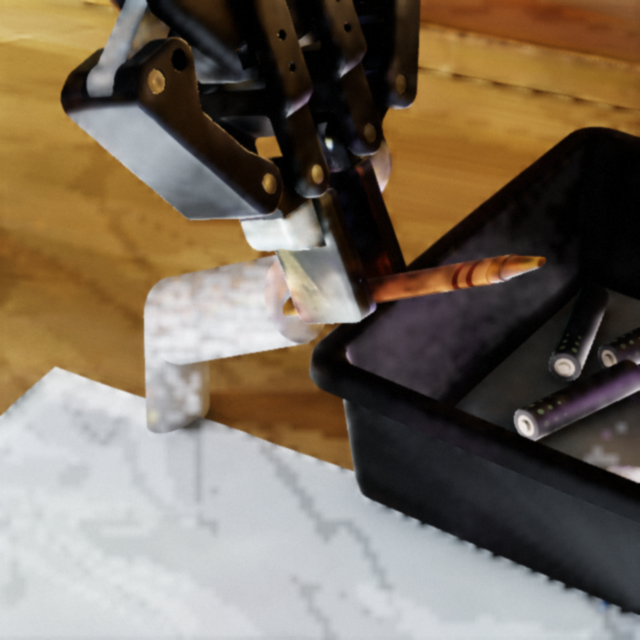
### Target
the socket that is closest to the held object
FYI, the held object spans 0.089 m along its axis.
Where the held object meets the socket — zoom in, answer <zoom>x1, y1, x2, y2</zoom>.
<zoom>250, 230, 420, 400</zoom>
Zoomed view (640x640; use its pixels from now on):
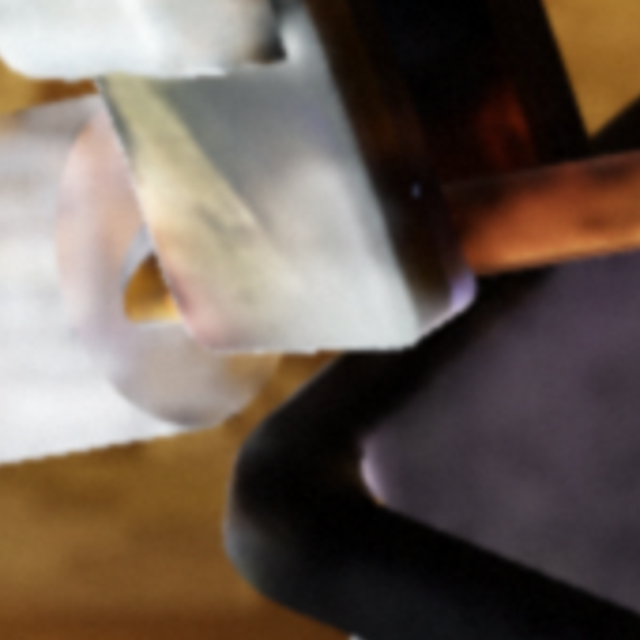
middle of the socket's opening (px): [176, 256]
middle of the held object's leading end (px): [163, 280]
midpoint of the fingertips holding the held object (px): [404, 264]
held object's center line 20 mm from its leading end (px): [359, 247]
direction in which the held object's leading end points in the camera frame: [-0.72, 0.12, 0.68]
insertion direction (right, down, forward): [-0.72, 0.13, 0.68]
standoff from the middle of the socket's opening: 2.0 mm
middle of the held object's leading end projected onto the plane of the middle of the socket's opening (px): [144, 284]
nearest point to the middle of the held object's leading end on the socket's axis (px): [195, 252]
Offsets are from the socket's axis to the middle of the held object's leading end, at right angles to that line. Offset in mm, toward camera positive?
4.0 mm
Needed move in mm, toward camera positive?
-4.0 mm
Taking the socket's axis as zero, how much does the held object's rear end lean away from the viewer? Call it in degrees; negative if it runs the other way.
0
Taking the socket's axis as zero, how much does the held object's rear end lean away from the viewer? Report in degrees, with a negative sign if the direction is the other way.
0
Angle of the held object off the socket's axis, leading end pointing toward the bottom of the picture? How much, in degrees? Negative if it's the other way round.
-1
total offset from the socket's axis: 4.3 mm
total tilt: 1°
